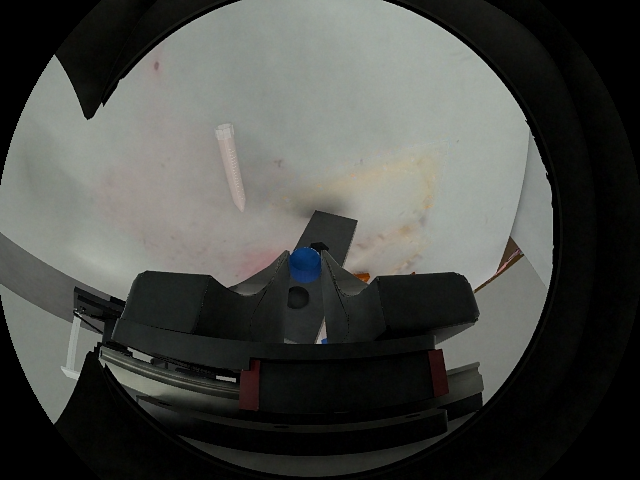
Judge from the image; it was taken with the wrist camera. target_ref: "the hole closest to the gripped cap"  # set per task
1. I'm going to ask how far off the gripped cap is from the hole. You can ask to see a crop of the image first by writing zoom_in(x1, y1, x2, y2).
zoom_in(250, 260, 370, 380)
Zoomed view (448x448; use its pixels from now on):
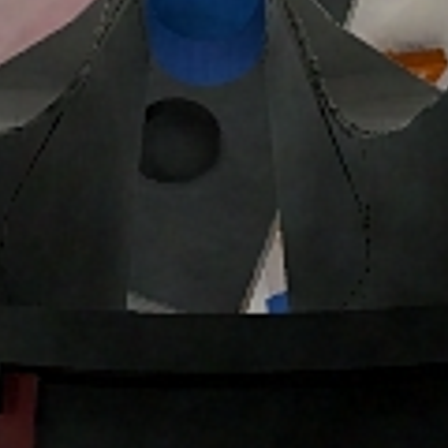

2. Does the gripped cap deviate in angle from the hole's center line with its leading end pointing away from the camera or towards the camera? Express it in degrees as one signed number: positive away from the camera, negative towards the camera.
0

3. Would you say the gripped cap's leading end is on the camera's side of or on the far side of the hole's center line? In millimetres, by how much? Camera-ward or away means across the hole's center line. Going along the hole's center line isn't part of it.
Camera's side, 7.9 mm

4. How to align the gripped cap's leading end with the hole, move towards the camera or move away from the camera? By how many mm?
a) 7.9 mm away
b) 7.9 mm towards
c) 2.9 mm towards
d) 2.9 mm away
a
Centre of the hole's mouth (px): (173, 139)
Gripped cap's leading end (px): (207, 35)
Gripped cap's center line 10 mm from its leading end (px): (204, 3)
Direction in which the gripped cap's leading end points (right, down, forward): [-0.01, 0.66, 0.75]
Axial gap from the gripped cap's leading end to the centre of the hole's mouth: 56.3 mm
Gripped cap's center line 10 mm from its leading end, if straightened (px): (204, 3)
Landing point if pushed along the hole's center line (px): (218, 163)
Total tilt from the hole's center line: 0 degrees
